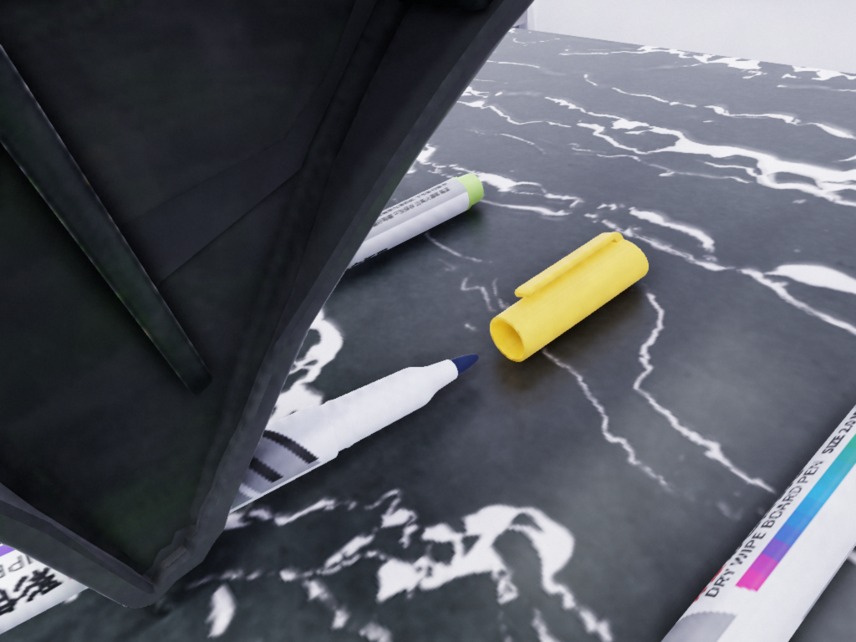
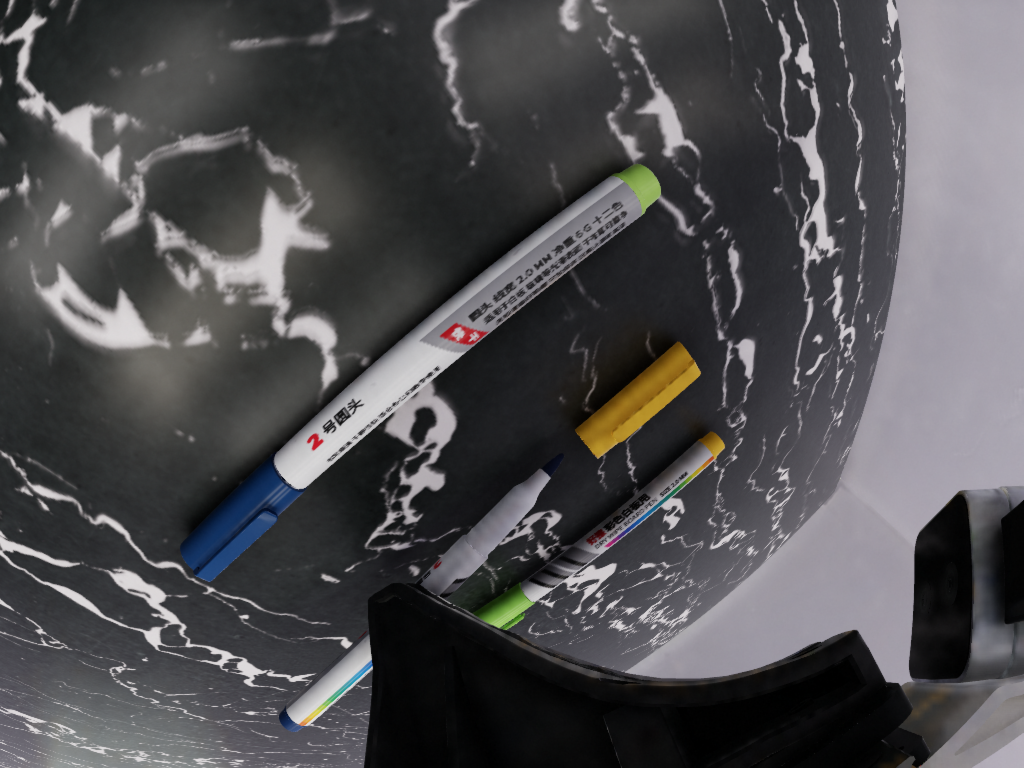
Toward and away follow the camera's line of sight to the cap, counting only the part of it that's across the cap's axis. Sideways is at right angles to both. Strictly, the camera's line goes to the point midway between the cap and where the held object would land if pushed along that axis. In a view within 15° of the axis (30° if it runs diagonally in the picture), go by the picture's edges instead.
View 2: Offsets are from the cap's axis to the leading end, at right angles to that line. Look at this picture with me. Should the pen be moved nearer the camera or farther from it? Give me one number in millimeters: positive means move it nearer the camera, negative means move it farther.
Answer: -1 mm

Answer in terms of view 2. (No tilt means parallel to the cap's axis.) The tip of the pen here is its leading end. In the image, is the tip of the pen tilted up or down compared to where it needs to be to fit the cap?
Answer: up

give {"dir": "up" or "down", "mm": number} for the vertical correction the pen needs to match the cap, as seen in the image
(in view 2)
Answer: {"dir": "down", "mm": 2}

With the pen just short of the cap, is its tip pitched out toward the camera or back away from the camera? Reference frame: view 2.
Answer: Back away from the camera

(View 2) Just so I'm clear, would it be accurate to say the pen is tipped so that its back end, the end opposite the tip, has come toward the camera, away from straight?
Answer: Yes
